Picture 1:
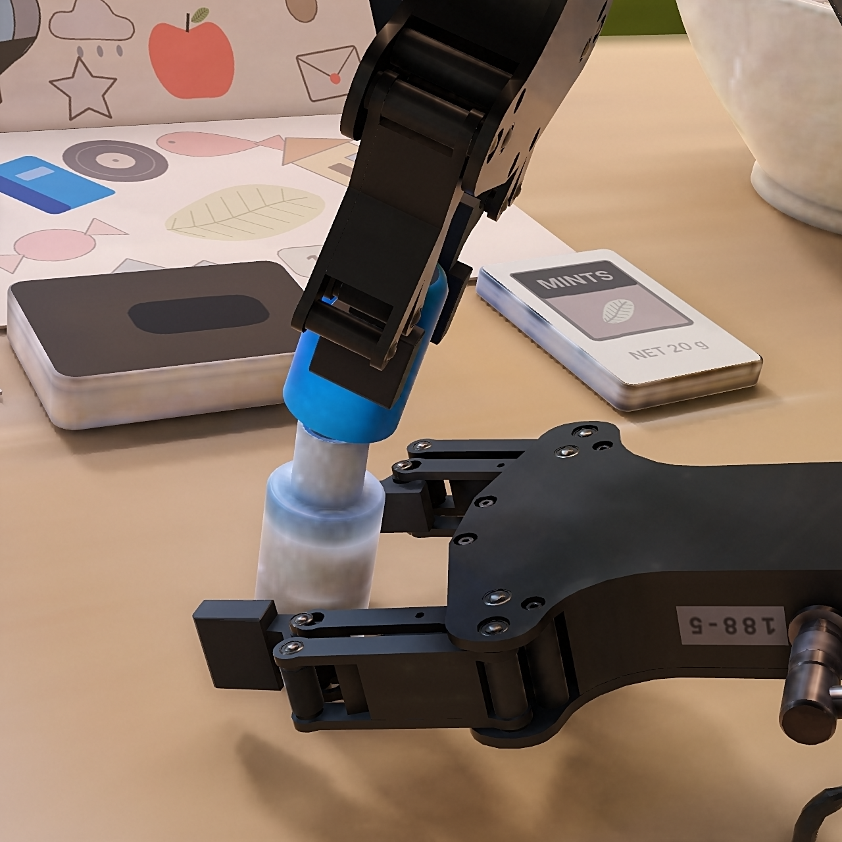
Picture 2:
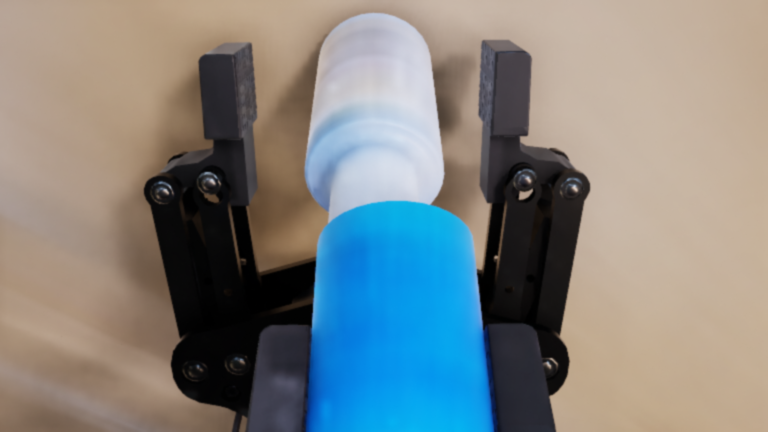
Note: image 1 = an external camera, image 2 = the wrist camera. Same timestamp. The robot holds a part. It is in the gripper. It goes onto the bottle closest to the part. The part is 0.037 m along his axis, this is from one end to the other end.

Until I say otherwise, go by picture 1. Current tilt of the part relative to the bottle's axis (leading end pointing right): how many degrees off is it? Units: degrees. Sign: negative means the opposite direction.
-10
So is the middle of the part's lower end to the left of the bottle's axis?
no
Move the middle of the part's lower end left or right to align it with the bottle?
left
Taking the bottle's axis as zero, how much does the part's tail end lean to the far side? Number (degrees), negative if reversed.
-3
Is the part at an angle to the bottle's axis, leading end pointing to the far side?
yes
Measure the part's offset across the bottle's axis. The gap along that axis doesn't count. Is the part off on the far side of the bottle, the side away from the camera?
Yes
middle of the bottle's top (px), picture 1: [334, 425]
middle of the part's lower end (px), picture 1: [341, 405]
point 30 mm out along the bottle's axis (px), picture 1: [351, 301]
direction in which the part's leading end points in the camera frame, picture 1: [-0.31, 0.78, 0.54]
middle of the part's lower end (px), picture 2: [395, 249]
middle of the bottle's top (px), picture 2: [374, 238]
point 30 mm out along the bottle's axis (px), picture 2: [373, 391]
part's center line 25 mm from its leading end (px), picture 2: [398, 393]
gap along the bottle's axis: 2.9 mm
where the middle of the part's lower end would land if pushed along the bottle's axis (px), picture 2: [395, 236]
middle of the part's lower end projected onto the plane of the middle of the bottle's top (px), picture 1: [339, 417]
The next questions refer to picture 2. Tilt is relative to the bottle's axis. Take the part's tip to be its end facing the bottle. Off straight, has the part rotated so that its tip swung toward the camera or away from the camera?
Toward the camera
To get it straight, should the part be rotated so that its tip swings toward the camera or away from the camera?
Away from the camera
